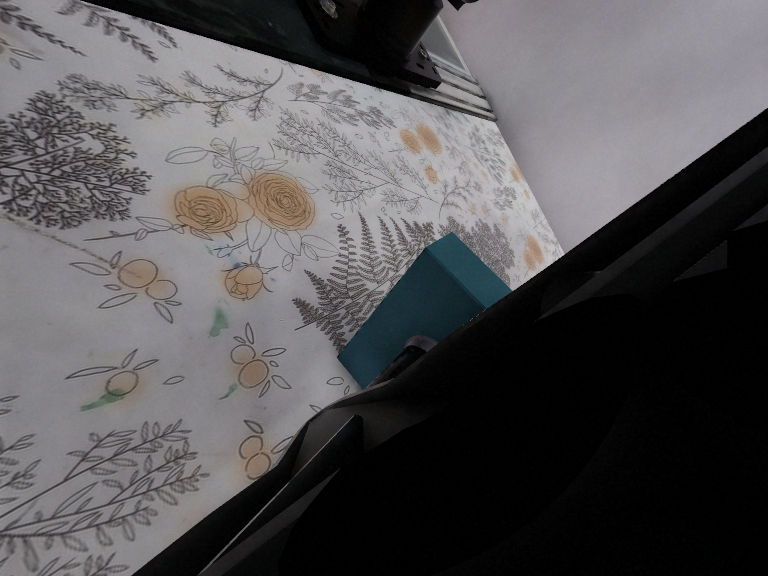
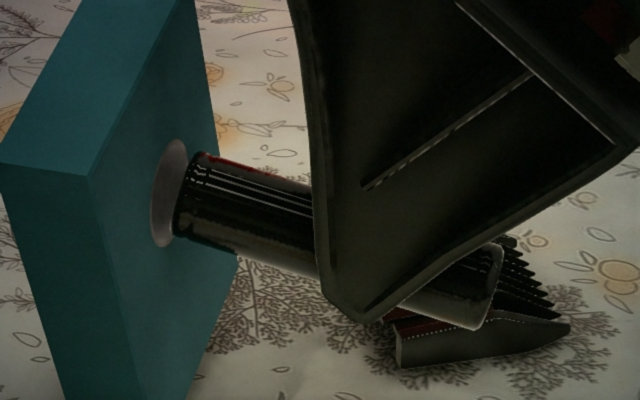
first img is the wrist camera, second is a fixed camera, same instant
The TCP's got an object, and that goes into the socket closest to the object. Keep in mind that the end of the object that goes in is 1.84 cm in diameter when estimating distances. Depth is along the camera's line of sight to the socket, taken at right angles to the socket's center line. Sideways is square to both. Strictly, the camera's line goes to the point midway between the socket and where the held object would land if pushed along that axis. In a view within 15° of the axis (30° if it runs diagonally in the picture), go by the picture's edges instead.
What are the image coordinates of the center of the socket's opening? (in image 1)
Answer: (428, 361)
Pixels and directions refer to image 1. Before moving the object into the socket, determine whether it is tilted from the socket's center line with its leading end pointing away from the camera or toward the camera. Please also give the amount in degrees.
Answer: Toward, 15°
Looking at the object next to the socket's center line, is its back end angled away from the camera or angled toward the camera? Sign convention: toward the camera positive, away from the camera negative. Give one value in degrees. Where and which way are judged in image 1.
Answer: -15
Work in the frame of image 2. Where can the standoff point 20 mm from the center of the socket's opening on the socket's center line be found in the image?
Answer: (261, 207)
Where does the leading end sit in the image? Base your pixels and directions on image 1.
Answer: (425, 362)
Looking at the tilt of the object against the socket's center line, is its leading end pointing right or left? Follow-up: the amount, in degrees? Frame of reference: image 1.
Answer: Right, 1°
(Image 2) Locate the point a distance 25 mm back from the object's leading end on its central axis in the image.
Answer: (297, 228)
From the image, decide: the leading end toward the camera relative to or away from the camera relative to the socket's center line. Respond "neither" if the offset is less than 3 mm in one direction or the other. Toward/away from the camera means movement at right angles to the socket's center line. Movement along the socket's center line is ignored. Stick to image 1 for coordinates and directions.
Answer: neither
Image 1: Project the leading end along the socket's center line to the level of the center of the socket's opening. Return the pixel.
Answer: (430, 357)
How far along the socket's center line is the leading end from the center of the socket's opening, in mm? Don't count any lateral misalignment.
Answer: 3 mm
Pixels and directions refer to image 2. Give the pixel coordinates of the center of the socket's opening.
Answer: (169, 193)
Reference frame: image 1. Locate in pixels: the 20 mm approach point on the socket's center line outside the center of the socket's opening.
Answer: (399, 395)
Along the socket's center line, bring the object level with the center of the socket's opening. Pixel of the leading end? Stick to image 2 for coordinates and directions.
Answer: (167, 189)
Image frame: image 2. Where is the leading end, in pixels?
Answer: (182, 191)
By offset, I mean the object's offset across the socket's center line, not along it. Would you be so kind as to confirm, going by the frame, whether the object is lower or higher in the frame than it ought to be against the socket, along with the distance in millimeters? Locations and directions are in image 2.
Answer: Higher, 1 mm
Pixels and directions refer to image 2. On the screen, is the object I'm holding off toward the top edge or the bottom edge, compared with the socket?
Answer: top
